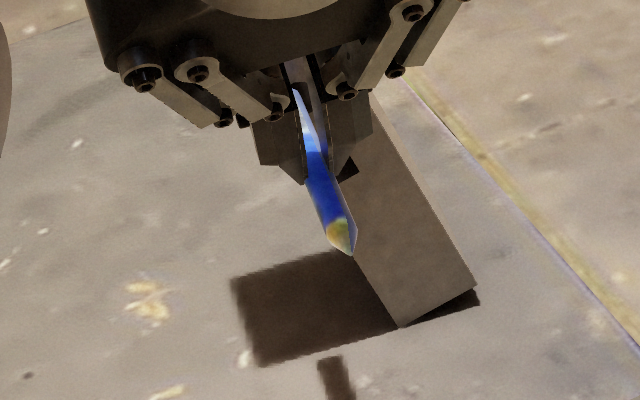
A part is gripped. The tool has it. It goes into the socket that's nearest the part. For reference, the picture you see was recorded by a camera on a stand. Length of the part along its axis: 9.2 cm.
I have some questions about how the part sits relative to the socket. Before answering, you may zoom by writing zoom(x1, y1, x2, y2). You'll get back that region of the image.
zoom(190, 30, 320, 160)
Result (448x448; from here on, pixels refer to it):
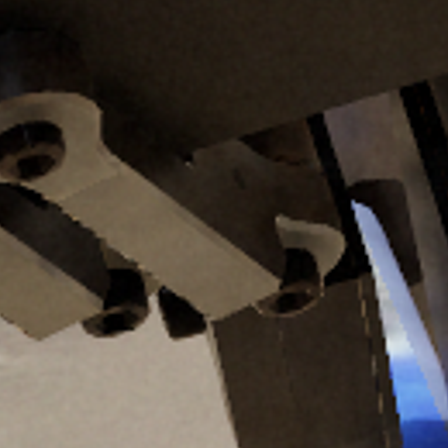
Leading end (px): (334, 243)
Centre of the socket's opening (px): (373, 240)
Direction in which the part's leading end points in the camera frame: [-0.19, -0.47, 0.86]
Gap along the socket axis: 3.8 mm
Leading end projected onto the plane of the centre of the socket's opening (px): (325, 221)
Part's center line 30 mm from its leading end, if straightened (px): (410, 428)
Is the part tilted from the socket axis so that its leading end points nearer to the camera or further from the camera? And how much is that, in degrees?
Further, 5°
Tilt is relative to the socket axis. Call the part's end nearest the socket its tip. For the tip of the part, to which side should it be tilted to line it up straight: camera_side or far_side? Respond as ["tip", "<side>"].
["tip", "camera_side"]
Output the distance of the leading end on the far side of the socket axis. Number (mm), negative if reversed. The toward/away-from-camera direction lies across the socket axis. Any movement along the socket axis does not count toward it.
-3.6
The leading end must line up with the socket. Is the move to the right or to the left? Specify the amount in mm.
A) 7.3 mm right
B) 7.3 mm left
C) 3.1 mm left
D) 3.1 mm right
D
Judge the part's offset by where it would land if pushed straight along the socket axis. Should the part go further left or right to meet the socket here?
right
